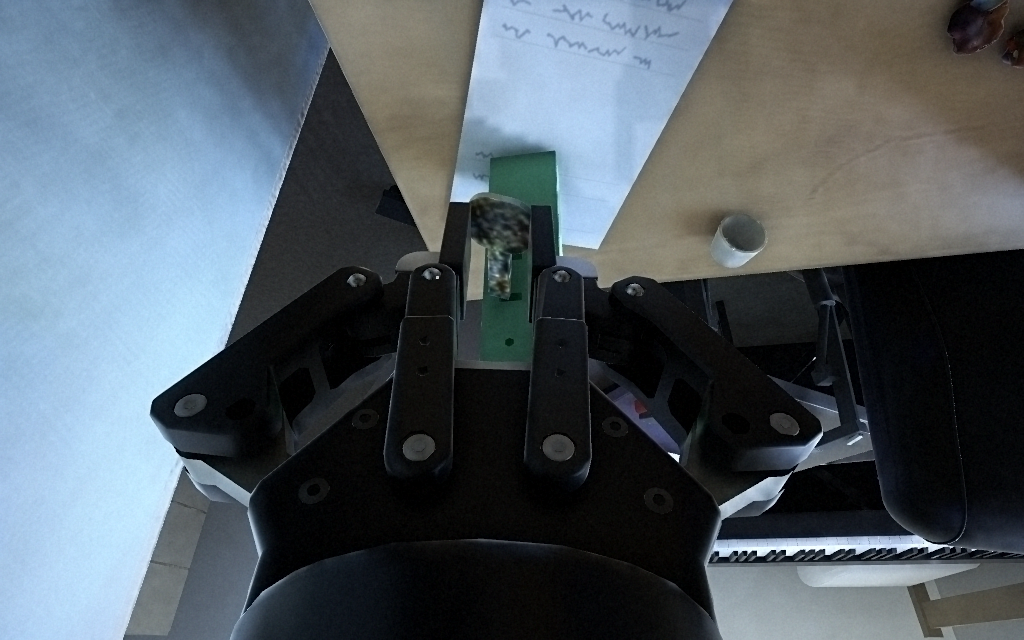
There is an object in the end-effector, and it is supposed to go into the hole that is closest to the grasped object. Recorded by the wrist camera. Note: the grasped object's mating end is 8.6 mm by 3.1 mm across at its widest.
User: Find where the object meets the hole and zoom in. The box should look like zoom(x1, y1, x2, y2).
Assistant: zoom(450, 240, 550, 340)
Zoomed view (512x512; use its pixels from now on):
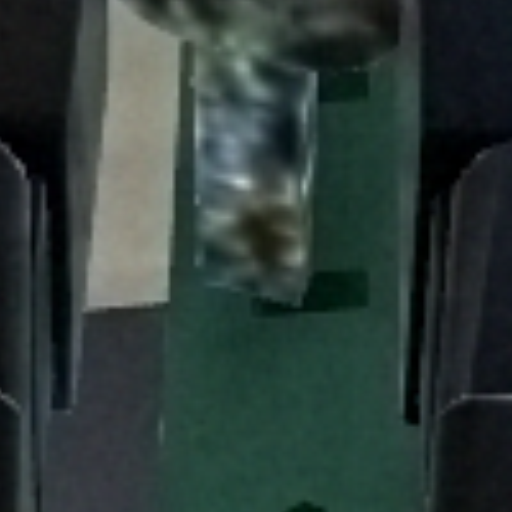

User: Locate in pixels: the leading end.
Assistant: (253, 279)

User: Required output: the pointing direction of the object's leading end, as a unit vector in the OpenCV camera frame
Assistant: [-0.03, 0.54, 0.84]

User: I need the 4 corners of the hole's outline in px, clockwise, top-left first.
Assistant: (251, 277), (366, 268), (366, 308), (250, 317)

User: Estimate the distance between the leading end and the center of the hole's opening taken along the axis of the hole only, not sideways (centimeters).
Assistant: 0.3 cm

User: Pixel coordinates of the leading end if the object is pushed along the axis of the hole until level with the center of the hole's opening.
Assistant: (259, 298)

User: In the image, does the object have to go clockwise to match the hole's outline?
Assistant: No.

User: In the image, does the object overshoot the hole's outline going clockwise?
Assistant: Yes.

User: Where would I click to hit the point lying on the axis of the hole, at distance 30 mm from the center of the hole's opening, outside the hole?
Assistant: (239, 52)

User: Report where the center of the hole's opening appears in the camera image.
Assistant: (308, 292)

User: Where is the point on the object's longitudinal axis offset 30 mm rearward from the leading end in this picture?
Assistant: (258, 31)

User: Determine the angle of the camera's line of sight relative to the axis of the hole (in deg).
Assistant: 36.2 degrees

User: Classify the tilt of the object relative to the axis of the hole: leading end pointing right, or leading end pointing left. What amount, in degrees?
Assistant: left, 10.7 degrees

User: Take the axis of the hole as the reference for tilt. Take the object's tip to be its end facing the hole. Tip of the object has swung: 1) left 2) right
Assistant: 1
